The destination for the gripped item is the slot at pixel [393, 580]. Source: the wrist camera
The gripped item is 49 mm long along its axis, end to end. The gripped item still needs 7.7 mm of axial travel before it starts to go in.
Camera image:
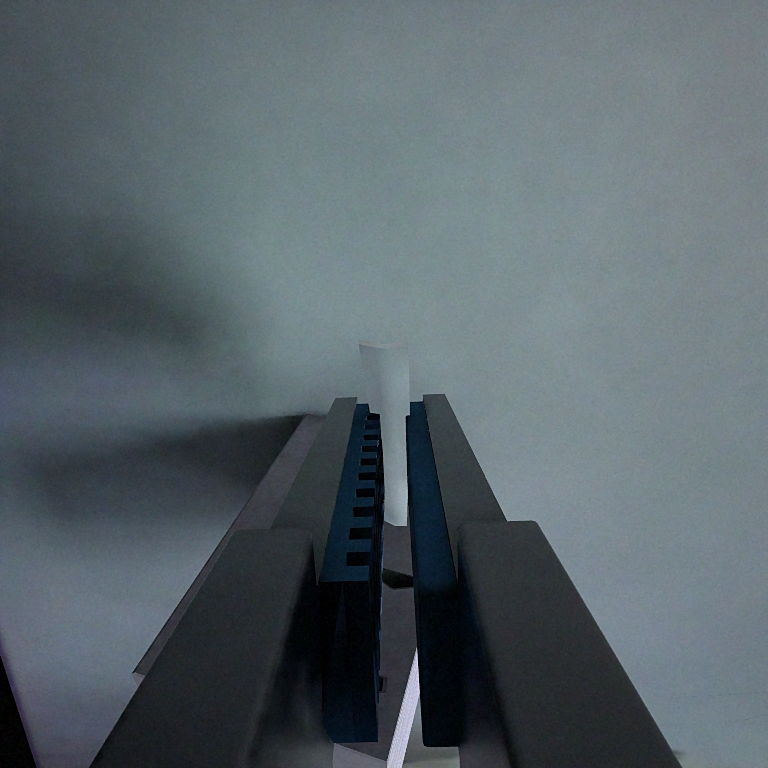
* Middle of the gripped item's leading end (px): (394, 522)
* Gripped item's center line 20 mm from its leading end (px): (390, 466)
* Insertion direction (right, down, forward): [-0.02, 0.81, 0.58]
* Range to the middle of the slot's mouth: 11.3 cm
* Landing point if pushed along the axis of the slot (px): (393, 547)

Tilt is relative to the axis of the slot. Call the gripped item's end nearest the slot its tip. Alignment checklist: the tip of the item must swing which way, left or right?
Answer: left

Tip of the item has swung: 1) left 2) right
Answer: 2

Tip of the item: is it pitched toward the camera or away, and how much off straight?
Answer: Away, 13°

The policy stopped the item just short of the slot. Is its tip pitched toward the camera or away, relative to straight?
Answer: Its tip is pitched away from the camera.

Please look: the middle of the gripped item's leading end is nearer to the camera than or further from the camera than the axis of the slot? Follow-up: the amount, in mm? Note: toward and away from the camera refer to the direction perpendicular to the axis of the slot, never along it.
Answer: 7.6 mm further

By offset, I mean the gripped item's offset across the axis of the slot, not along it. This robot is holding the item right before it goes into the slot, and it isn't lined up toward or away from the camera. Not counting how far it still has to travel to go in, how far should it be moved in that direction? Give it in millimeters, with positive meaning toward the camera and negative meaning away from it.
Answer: +7.6 mm

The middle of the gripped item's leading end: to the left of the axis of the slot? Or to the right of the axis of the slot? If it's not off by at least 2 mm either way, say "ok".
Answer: ok
